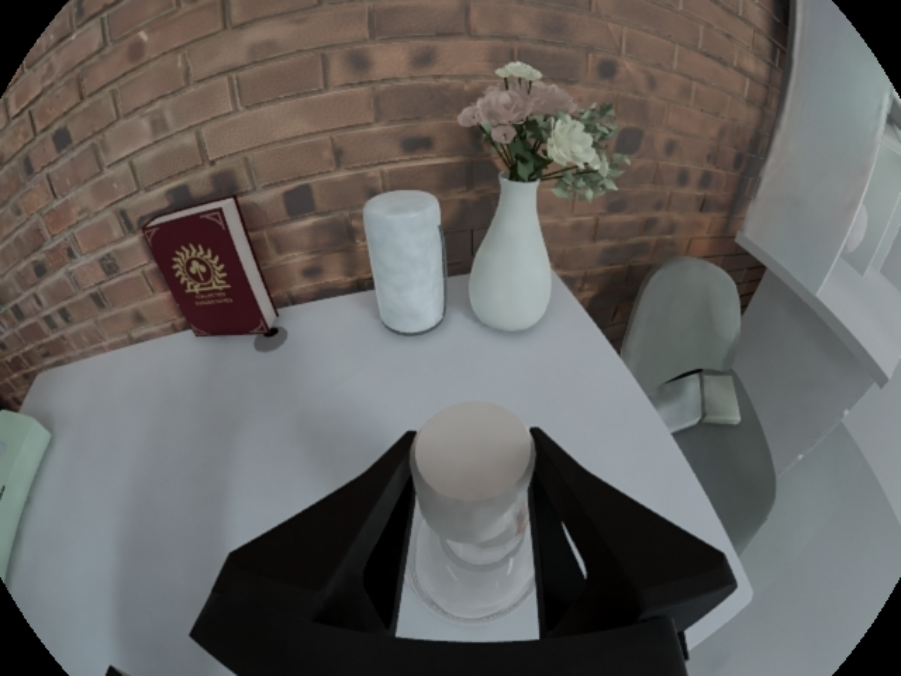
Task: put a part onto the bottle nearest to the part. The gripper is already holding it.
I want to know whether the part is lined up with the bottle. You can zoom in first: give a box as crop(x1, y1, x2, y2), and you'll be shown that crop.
crop(320, 380, 560, 620)
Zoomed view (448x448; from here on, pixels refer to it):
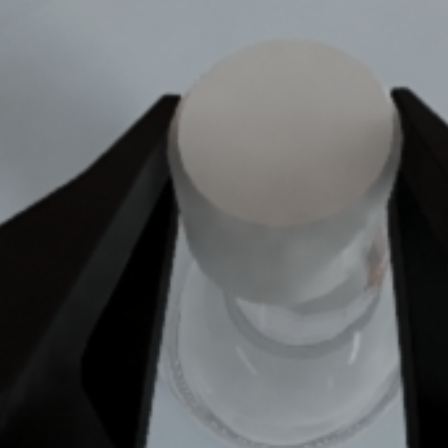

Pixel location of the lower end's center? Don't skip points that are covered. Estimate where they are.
x=281, y=210

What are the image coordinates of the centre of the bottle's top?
x=311, y=243

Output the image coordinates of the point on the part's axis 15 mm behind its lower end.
x=283, y=171

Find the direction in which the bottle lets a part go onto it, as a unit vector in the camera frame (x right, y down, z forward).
[0.02, 0.72, 0.69]

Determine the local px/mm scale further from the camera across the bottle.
4.7

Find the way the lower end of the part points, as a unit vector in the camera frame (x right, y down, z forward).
[0.03, 0.77, 0.63]

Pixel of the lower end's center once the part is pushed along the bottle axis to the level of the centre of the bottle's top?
x=280, y=227

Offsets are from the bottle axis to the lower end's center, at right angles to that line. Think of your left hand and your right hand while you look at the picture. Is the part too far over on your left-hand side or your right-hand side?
It's too far over on the left-hand side.

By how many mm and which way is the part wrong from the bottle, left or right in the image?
6.4 mm left

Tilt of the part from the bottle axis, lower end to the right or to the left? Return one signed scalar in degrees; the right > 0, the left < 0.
1

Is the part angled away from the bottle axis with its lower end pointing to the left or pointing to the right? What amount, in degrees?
1° right

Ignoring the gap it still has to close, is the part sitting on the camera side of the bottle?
No

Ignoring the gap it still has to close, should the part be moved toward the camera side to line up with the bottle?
Yes

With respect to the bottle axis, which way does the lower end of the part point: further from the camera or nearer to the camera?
Nearer
